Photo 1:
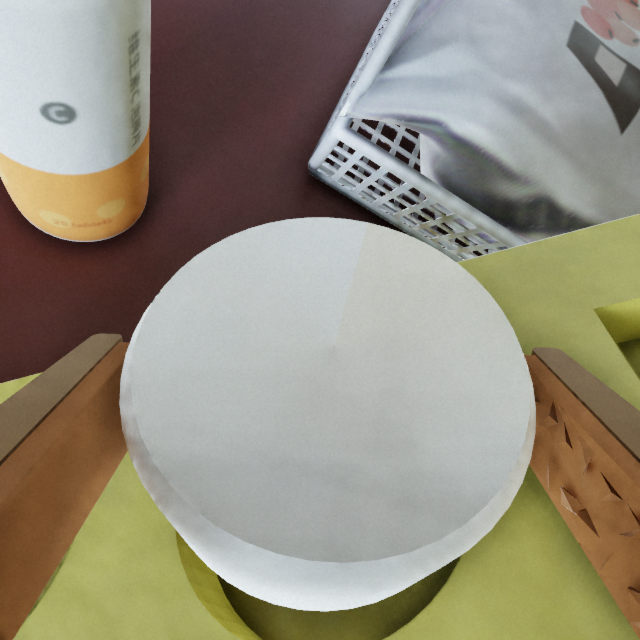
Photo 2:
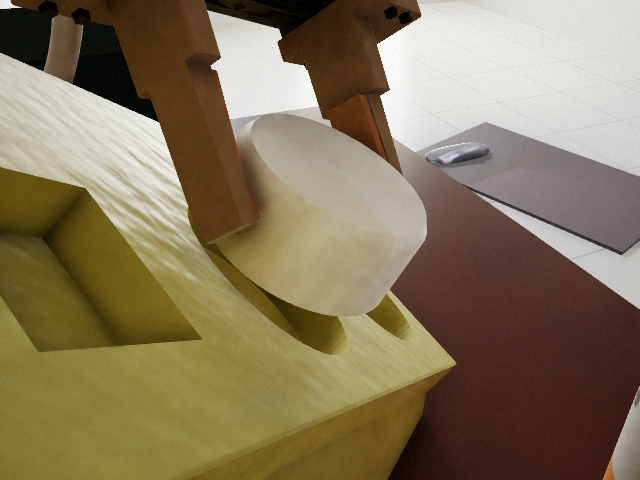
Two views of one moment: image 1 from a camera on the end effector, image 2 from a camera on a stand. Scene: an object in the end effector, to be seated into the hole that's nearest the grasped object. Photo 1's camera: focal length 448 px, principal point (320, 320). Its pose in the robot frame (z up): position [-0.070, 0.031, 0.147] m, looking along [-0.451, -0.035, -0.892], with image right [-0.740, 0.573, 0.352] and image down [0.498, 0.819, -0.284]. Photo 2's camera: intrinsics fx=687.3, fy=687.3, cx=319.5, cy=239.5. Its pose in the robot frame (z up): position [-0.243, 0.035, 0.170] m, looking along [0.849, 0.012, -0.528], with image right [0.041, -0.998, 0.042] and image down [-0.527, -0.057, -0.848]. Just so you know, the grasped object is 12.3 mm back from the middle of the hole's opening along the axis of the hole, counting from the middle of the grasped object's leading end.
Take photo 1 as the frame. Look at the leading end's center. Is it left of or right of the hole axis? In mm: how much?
4.9 mm right
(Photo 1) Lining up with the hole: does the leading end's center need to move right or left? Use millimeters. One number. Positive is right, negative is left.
-4.9
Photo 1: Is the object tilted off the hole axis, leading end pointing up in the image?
yes
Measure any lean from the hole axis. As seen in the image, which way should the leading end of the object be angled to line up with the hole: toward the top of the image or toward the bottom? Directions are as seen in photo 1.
bottom
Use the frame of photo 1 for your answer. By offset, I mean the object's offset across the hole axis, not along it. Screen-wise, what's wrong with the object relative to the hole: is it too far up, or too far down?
It's too far up on the screen.
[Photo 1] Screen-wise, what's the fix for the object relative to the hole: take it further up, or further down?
Take it further down on the screen.
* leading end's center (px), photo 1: (321, 424)
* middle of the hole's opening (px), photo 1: (314, 466)
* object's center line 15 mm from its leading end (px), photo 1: (328, 378)
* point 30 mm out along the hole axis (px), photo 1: (248, 381)
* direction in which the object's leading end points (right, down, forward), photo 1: [-0.07, 0.60, 0.79]
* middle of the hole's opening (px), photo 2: (270, 274)
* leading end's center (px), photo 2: (297, 243)
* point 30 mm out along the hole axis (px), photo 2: (349, 193)
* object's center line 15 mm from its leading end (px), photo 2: (325, 197)
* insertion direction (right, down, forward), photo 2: [-0.68, 0.70, 0.19]
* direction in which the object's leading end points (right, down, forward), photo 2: [-0.46, 0.75, 0.48]
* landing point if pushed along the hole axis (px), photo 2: (265, 277)
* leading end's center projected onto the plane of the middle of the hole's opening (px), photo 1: (340, 454)
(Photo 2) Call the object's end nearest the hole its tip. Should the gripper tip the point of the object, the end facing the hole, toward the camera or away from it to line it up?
Toward the camera
